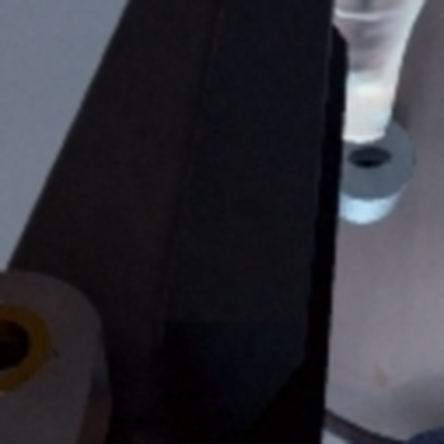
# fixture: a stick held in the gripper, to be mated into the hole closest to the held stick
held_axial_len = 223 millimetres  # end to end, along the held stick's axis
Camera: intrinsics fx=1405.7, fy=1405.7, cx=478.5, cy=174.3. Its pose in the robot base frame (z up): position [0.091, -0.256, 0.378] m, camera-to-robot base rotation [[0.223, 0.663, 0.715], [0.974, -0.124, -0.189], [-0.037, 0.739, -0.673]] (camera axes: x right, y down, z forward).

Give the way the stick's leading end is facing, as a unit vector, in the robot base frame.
[0.73, -0.30, -0.62]
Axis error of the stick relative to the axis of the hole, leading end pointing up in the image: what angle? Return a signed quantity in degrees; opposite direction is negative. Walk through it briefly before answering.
Leading end at (362, 133)
50 mm back along its center line: (368, 108)
If it were straight, that would be at (372, 89)
The difference has a component of 18.9 px down in the image
At about 5.33 px/mm, that's 18.9 / 5.33 = 3.5 mm
Its back end leans asin(3.5 / 50) = 4° that way, so its leading end points up in the image
Final answer: +4
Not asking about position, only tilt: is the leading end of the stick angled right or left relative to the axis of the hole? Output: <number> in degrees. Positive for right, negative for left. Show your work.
Leading end at (362, 133)
50 mm back along its center line: (368, 108)
If it were straight, that would be at (372, 89)
The difference has a component of 3.5 px left
At about 5.43 px/mm, that's 3.5 / 5.43 = 0.6 mm
Its back end leans asin(0.6 / 50) = 1° that way, so its leading end points right
Final answer: +1
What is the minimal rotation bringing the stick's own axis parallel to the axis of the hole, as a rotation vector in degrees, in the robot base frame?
[-2, -4, 0]
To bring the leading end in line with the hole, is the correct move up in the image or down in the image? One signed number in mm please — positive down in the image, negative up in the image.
+2.8
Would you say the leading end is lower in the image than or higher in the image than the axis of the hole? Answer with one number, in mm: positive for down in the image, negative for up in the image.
-2.8
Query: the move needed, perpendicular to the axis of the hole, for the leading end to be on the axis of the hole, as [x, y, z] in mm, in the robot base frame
[2.3, 1.8, 2.1]
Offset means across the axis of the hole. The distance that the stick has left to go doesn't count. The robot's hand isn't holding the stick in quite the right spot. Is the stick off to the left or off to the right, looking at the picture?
It's off to the left.
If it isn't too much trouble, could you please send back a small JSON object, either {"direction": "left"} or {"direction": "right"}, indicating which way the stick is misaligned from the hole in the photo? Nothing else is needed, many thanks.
{"direction": "left"}
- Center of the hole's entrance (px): (369, 157)
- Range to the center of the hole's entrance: 32.6 cm
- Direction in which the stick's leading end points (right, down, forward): [-0.10, 0.06, 0.99]
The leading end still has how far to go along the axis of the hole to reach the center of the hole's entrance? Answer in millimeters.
Unclear from nearly end-on: about 0 to 25 mm. A side view would settle it.
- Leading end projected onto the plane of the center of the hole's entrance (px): (360, 145)
